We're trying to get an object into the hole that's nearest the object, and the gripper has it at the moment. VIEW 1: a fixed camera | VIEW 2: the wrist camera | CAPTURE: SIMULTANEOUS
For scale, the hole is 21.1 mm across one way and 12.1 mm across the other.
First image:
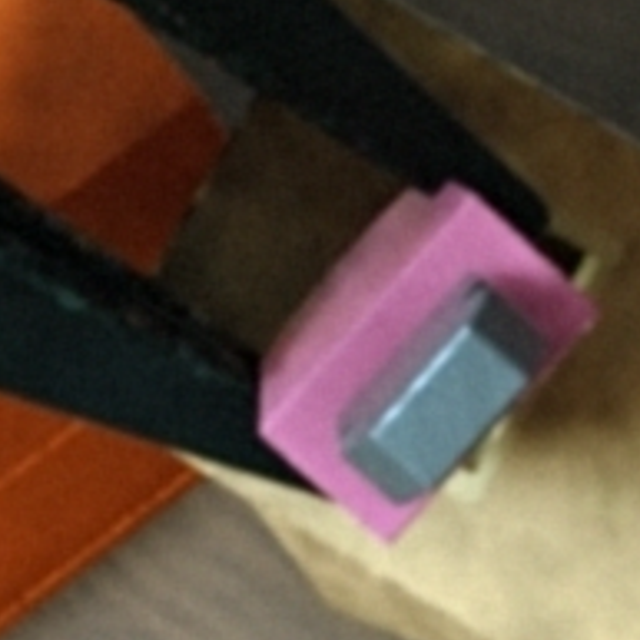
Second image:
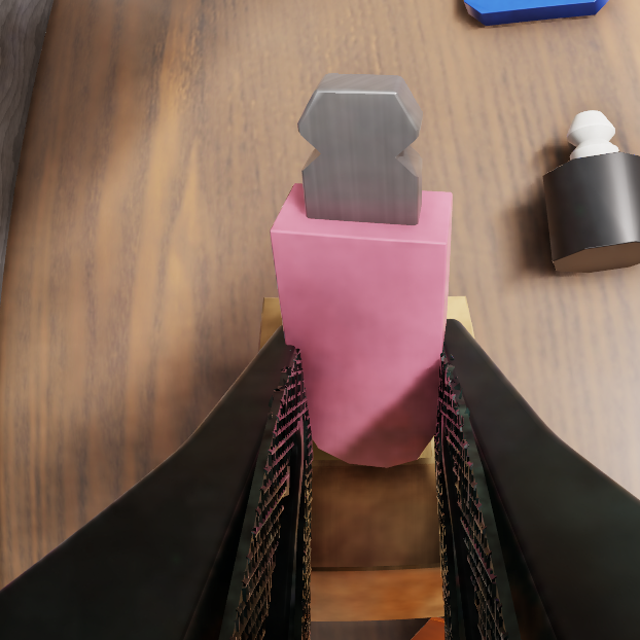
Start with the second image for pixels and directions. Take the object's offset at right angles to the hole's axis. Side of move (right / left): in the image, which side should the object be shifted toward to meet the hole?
Left
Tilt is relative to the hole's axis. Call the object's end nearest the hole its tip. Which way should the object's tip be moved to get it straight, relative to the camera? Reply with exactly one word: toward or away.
away
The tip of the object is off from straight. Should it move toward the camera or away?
away
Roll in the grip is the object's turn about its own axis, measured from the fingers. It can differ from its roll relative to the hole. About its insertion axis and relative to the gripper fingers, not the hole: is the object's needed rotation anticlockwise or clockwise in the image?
anticlockwise
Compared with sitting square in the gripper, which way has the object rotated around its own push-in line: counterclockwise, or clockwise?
It has rotated clockwise, by 10 degrees.
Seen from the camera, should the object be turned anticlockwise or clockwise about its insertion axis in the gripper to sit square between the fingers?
Anticlockwise
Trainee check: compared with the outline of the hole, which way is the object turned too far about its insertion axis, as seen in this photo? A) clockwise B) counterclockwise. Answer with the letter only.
A
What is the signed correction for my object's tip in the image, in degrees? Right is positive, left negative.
-4°
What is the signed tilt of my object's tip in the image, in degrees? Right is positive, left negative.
4°
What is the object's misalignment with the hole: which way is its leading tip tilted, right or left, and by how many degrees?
Right, 4 degrees
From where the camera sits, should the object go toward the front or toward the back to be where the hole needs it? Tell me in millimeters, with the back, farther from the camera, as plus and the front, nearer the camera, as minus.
+7 mm
